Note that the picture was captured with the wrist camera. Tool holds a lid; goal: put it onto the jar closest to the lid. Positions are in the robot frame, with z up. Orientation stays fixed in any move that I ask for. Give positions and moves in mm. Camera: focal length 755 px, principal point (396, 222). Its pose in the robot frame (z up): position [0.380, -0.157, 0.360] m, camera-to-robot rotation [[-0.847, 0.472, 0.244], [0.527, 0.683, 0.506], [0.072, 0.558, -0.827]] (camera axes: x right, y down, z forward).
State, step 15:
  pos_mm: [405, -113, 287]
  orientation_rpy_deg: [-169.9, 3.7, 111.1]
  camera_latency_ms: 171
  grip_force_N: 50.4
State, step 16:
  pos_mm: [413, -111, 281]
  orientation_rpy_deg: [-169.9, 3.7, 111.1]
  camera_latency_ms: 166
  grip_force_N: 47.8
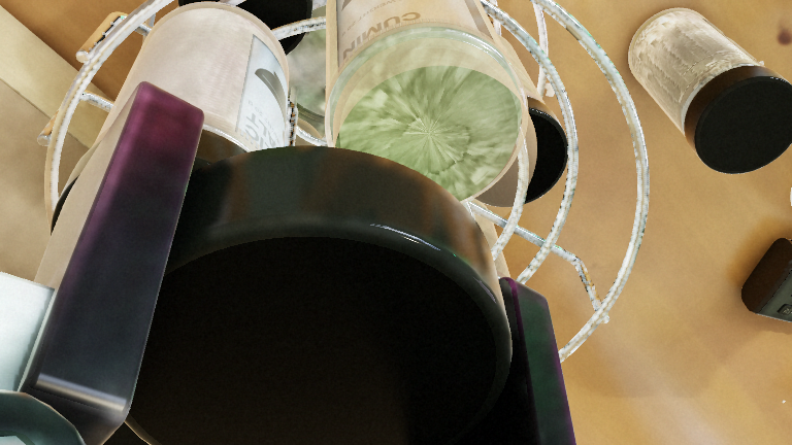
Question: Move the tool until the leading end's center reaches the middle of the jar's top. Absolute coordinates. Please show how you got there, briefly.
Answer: Now at [413, -111, 281]
Move by [-12, 22, -67]
x: 413 - 12 = 401
y: -111 + 22 = -89
z: 281 - 67 = 214
=> [401, -89, 214]

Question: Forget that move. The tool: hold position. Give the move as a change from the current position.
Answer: [0, 0, 0]
